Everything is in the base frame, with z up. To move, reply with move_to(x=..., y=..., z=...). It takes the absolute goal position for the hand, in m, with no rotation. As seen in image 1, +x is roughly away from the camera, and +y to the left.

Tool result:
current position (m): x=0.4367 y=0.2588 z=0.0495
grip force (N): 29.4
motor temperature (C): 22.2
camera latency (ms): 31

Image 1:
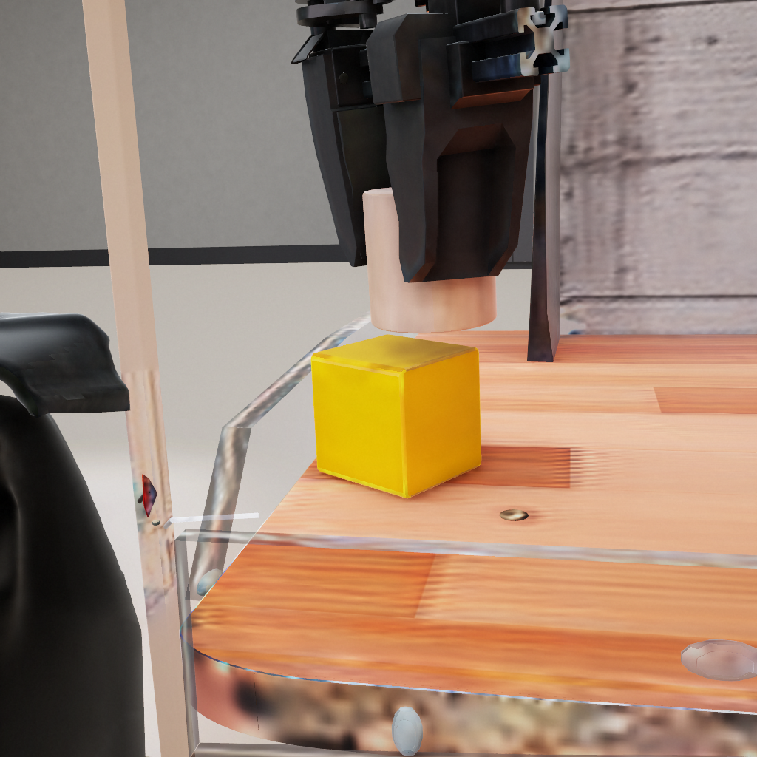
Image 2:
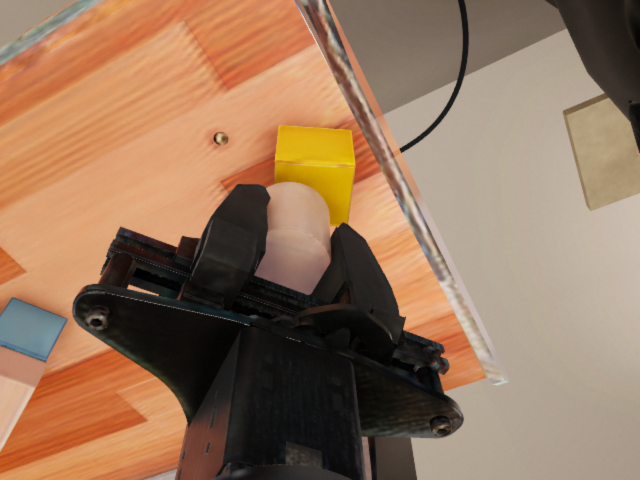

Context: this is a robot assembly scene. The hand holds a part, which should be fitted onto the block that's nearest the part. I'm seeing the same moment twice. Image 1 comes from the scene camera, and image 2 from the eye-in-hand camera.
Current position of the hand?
x=0.4367 y=0.2588 z=0.0495

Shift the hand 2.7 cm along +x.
move_to(x=0.4637, y=0.2588, z=0.0495)
